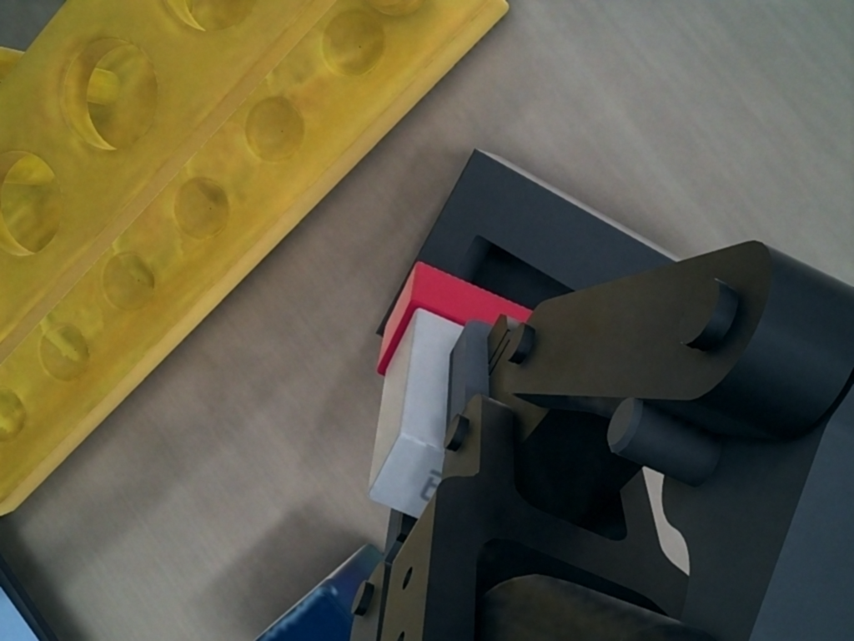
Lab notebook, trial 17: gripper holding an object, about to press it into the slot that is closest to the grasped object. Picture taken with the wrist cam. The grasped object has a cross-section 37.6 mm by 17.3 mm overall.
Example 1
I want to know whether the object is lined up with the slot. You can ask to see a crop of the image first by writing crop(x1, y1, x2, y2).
crop(380, 140, 750, 510)
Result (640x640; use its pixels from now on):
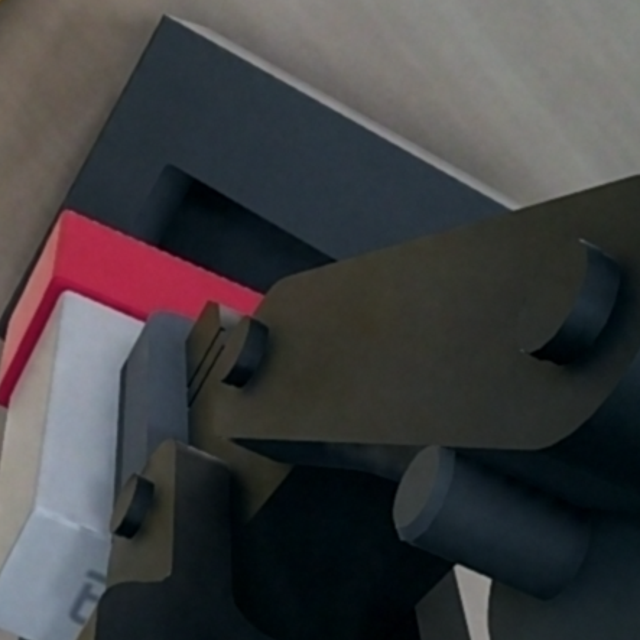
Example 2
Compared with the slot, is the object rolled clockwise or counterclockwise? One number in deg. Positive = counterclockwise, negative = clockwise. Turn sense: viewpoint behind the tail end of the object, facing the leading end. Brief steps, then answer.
Across its leading end, its midline runs from [35, 266] to [310, 385]
Matched to the slot, that would run from [37, 262] to [307, 389]
So it's rolled about 2° counterclockwise
Answer: 2
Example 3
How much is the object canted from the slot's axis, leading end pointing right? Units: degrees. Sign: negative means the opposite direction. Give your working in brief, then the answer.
Leading end at [174, 326]
10 mm back along its center line: [175, 362]
If it were straight, that would be at [154, 336]
The difference has a component of 18.9 px right
At about 8.28 px/mm, that's 18.9 / 8.28 = 2.3 mm
Its tail end leans asin(2.3 / 10) = 13° that way, so its leading end points left
Answer: -13
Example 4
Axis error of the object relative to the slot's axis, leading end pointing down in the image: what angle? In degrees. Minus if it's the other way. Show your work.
Leading end at [174, 326]
10 mm back along its center line: [175, 362]
If it were straight, that would be at [154, 336]
The difference has a component of 26.4 px down in the image
At about 8.43 px/mm, that's 26.4 / 8.43 = 3.1 mm
Its tail end leans asin(3.1 / 10) = 18° that way, so its leading end points up in the image
Answer: -18
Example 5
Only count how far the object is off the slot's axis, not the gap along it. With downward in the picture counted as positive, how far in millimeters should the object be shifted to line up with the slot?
-1.8 mm
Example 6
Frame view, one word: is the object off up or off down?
down
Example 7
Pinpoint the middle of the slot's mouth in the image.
[255, 294]
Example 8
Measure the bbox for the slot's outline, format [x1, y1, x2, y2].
[101, 161, 417, 428]
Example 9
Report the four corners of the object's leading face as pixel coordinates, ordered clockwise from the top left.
[63, 206], [342, 328], [278, 440], [7, 324]
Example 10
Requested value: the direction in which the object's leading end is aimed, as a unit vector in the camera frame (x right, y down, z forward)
[0.04, -0.41, 0.91]
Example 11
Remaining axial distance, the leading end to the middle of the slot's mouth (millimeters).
Hard to tell when looking along the axis: about 12 to 36 mm. A look from the side would help.
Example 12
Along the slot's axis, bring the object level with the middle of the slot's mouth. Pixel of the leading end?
[217, 305]
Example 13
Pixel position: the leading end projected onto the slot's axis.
[216, 313]
